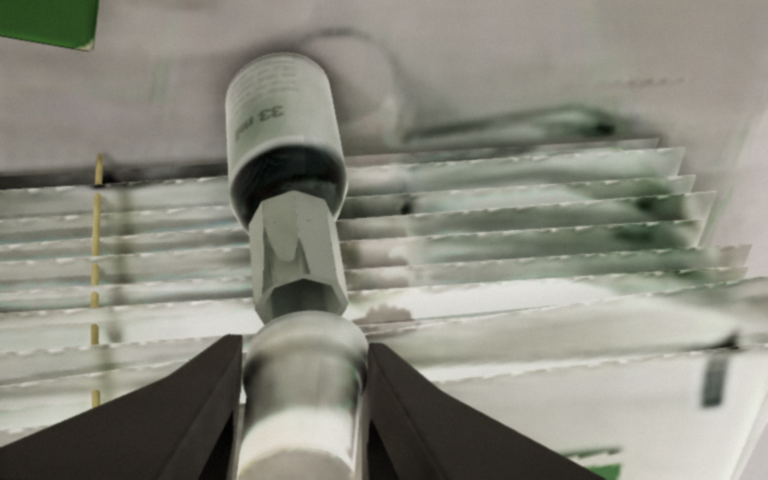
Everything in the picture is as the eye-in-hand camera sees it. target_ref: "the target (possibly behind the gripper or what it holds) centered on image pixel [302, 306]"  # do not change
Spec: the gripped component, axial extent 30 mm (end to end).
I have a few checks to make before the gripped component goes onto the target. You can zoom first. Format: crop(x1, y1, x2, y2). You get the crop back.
crop(100, 130, 450, 480)
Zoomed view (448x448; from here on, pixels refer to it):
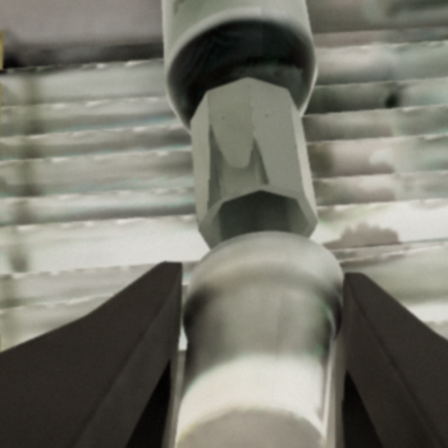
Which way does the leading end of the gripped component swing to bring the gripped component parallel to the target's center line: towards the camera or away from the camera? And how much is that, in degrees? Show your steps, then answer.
Leading end at x=266, y=283
20 mm back along its center line: x=255, y=393
If it were straight, that would be at x=282, y=401
The difference has a component of 10.2 px towards the camera
At about 4.62 px/mm, that's 10.2 / 4.62 = 2.2 mm
Its back end leans asin(2.2 / 20) = 6° that way, so its leading end points away from the camera
Answer: 6° towards
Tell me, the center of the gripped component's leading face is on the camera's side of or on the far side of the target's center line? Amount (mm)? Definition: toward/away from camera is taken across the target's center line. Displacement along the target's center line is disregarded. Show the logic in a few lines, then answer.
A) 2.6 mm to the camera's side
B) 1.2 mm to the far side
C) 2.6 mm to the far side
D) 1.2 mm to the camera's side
Leading end at x=266, y=283, target at x=258, y=226
Gap along the axis ≈ 8.7 mm
Pushed straight on, it lands at x=260, y=238
Its miss has a component of 12.4 px away from the camera
Scale that way ≈ 4.72 px/mm
Offset = 12.4 / 4.72 = 2.6 mm
Answer: C
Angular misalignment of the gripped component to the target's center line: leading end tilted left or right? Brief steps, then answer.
Leading end at x=266, y=283
20 mm back along its center line: x=255, y=393
If it were straight, that would be at x=282, y=401
The difference has a component of 24.8 px left
At about 7.9 px/mm, that's 24.8 / 7.9 = 3.1 mm
Its back end leans asin(3.1 / 20) = 9° that way, so its leading end points right
Answer: Right
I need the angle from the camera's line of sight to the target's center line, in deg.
47
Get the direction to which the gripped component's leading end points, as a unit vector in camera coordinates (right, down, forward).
[0.00, -0.60, 0.80]
